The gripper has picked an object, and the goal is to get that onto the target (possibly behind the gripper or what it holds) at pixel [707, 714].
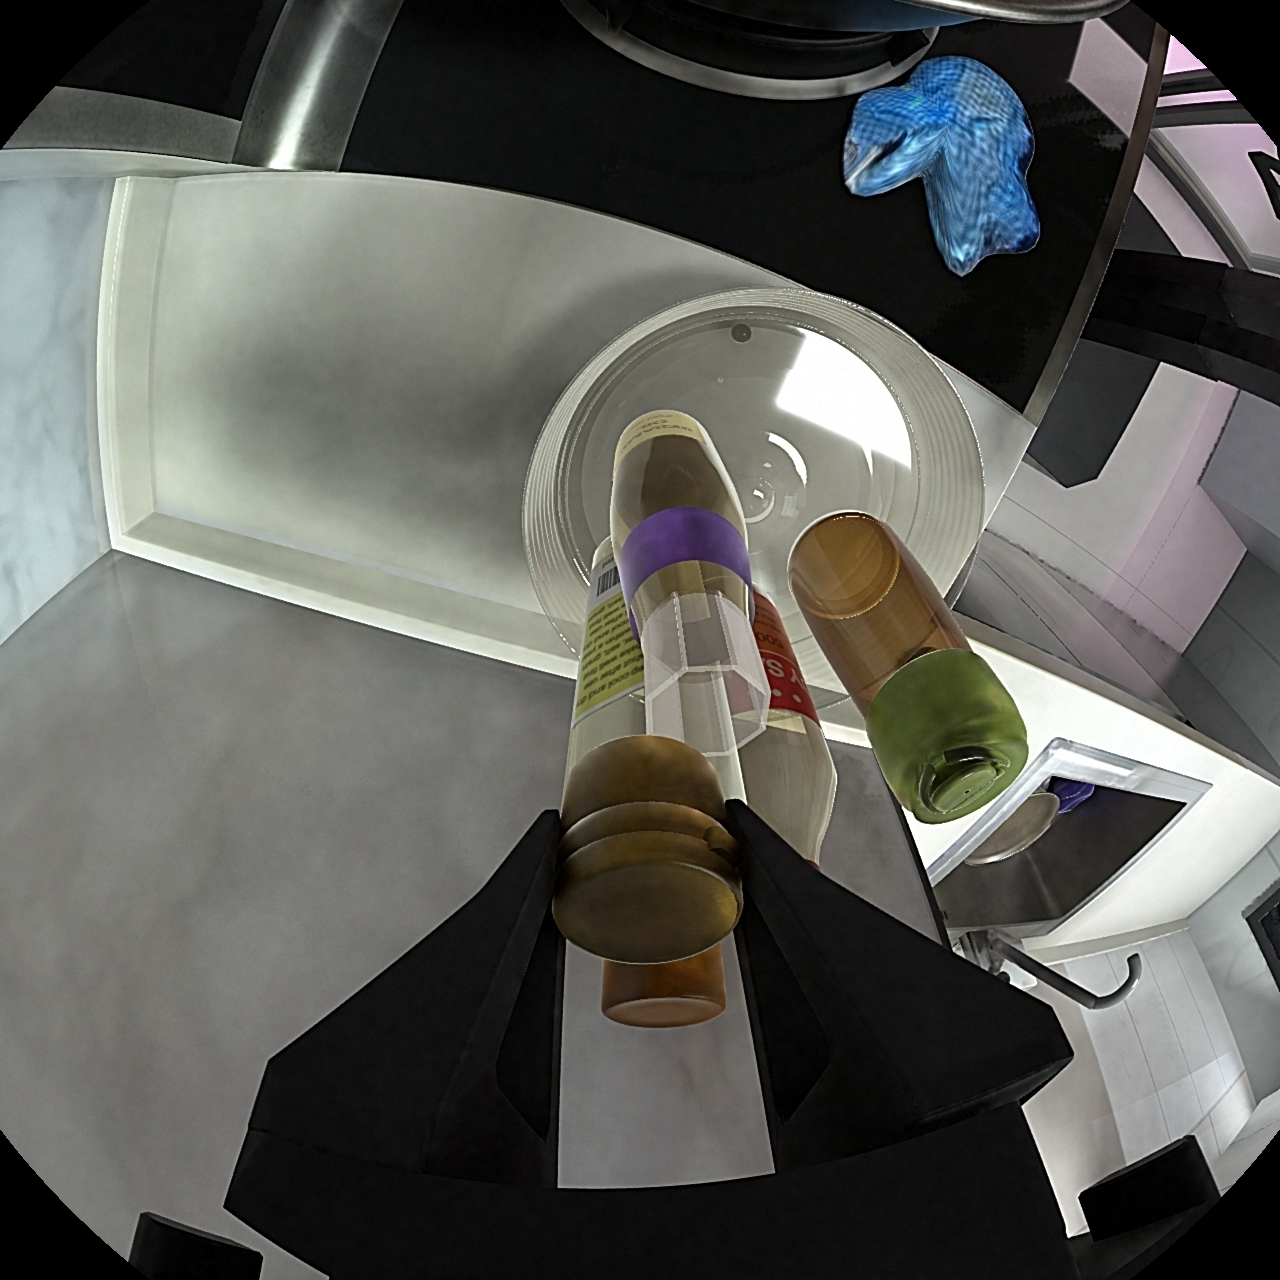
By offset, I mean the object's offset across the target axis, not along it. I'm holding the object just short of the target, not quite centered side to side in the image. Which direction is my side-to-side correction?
Rightward.
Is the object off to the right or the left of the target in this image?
The left
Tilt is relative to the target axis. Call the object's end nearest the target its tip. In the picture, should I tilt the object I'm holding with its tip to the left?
No
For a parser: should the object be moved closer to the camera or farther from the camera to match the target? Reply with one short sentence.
It should be moved closer to the camera.
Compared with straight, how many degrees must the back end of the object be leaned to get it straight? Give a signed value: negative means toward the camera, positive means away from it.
+9°
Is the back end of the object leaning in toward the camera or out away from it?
toward
